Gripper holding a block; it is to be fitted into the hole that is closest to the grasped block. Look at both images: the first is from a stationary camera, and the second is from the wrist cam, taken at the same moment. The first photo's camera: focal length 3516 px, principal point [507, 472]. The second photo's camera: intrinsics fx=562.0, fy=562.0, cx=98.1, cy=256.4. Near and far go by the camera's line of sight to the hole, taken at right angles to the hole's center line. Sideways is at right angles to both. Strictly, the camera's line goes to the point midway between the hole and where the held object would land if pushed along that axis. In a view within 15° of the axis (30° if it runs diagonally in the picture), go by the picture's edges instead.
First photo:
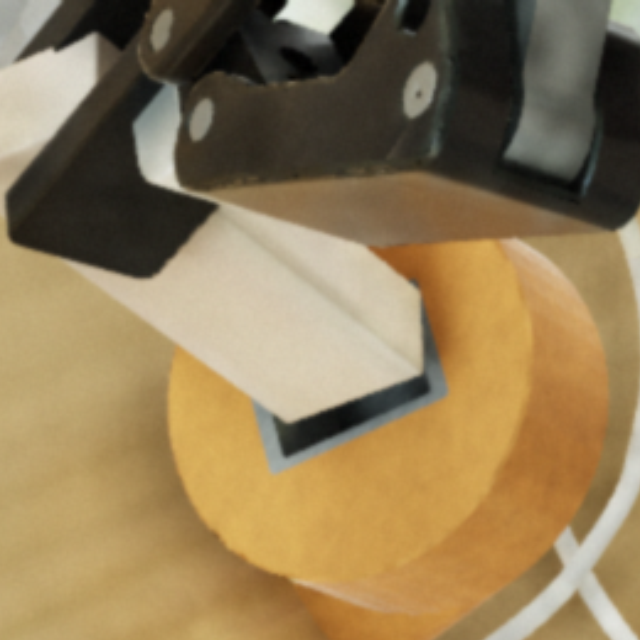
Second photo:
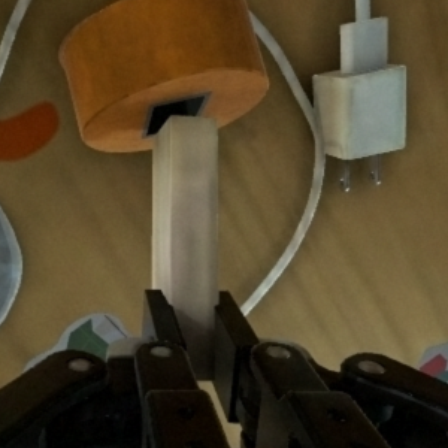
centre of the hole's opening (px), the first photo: [343, 376]
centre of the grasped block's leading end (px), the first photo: [354, 358]
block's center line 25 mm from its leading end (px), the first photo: [252, 279]
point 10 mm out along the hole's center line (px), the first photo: [309, 360]
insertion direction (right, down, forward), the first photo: [0.44, 0.21, 0.87]
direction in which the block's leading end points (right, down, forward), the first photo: [0.53, 0.41, 0.75]
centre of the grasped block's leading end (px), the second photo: [183, 128]
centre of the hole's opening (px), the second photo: [173, 117]
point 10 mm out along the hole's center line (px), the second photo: [181, 146]
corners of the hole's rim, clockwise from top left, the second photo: [153, 106], [205, 95], [191, 125], [146, 135]
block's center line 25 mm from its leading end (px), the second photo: [183, 208]
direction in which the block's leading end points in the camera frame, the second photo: [0.01, -1.00, 0.08]
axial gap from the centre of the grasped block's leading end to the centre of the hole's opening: 5.8 mm
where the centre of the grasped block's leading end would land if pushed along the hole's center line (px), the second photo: [178, 110]
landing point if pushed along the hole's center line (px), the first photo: [373, 368]

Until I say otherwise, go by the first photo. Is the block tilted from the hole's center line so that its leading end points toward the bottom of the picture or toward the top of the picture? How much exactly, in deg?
down, 8°

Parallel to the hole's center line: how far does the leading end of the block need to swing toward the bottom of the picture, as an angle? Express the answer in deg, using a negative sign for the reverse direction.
-8

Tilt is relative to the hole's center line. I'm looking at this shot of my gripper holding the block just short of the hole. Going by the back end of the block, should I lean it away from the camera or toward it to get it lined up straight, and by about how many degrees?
Toward the camera, 12°

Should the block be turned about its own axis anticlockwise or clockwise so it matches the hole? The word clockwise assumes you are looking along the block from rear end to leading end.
anticlockwise

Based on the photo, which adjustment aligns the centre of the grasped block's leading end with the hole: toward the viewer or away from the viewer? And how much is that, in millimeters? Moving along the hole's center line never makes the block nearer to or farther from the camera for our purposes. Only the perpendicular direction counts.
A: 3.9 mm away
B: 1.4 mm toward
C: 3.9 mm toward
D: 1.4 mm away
A

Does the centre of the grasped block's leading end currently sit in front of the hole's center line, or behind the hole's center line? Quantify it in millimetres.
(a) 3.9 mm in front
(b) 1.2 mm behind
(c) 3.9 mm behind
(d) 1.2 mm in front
a

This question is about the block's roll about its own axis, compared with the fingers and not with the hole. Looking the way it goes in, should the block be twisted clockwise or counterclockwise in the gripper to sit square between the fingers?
It should be twisted counterclockwise in the gripper.
